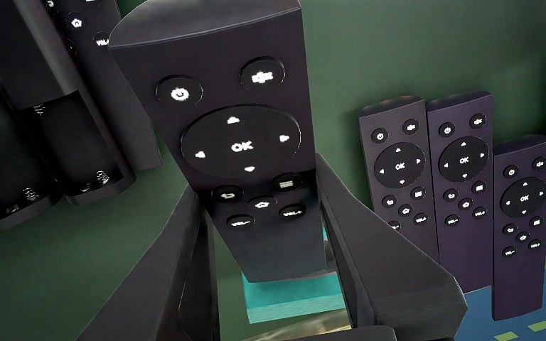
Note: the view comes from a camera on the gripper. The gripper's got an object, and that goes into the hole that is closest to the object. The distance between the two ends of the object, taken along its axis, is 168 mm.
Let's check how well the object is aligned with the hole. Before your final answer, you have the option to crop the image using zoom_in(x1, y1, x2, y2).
zoom_in(170, 51, 460, 341)
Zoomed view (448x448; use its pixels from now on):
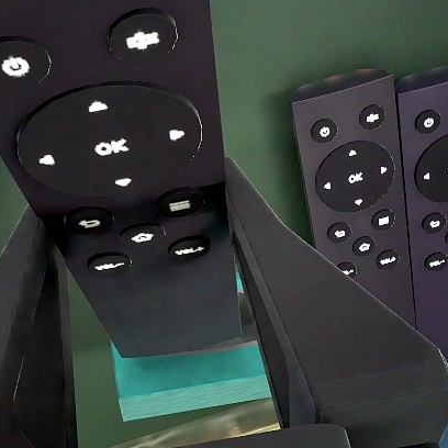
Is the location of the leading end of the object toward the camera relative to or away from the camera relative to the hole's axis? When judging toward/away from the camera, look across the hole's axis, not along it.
toward
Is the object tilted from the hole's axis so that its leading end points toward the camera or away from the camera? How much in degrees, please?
1 degree toward
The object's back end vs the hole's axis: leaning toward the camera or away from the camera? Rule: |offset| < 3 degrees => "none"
none
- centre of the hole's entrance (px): (213, 321)
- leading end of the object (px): (178, 330)
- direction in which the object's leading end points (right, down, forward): [0.14, 0.52, 0.84]
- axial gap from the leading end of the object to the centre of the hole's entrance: 12 mm
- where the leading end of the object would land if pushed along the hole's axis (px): (177, 340)
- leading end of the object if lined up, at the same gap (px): (216, 311)
